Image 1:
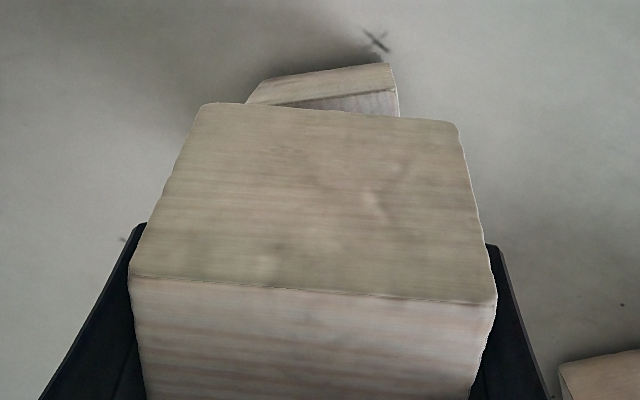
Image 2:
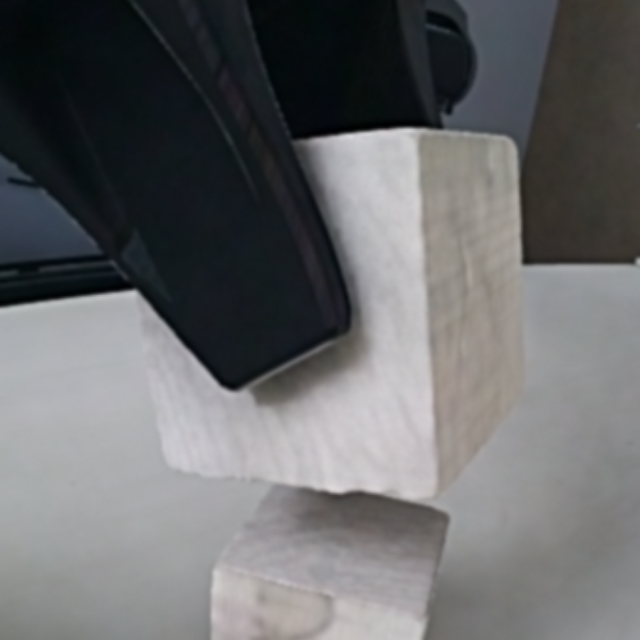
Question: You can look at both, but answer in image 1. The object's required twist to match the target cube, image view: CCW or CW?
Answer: CCW
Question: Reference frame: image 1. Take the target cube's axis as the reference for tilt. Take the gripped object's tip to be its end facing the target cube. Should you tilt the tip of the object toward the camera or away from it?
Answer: away
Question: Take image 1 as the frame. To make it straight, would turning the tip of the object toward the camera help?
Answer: No
